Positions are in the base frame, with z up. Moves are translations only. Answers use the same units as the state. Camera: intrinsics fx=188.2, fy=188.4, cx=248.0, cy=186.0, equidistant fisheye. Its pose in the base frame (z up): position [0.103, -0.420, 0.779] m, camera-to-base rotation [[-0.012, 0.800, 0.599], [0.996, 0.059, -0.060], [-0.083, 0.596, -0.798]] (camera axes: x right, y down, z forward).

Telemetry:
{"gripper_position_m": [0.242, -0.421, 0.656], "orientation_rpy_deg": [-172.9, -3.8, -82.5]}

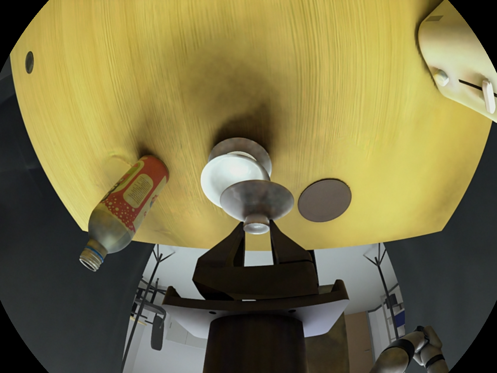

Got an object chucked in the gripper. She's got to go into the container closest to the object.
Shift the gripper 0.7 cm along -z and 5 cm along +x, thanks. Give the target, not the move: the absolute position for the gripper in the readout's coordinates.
[0.292, -0.421, 0.649]
